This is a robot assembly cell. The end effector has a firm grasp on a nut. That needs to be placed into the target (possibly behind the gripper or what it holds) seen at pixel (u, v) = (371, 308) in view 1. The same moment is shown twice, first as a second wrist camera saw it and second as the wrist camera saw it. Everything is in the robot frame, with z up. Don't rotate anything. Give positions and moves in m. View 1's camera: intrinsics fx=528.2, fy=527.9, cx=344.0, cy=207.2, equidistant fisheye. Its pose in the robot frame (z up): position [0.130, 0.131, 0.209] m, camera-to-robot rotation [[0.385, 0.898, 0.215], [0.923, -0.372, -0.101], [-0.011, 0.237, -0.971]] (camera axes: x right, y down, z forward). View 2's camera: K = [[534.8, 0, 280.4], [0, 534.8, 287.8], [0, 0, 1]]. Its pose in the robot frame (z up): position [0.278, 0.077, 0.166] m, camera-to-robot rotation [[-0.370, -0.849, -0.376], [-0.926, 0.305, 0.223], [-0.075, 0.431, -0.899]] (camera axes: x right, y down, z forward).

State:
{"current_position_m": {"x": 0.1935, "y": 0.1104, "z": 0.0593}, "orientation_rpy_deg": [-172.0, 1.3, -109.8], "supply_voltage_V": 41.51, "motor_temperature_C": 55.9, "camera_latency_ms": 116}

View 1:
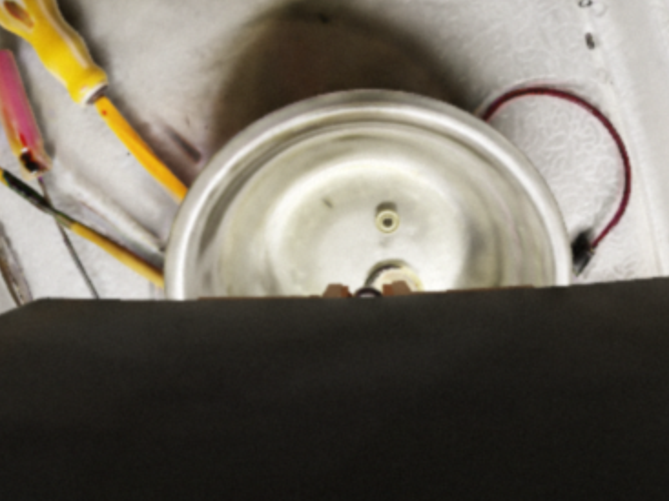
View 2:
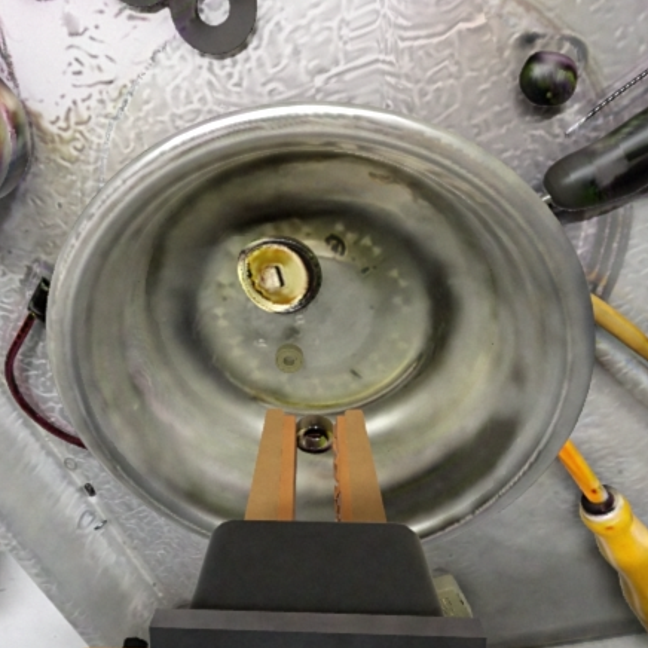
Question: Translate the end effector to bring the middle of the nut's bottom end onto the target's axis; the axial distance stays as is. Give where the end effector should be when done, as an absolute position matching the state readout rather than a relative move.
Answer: {"x": 0.2004, "y": 0.1093, "z": 0.0593}
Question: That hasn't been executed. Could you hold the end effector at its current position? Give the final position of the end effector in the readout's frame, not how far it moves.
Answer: {"x": 0.1935, "y": 0.1104, "z": 0.0593}
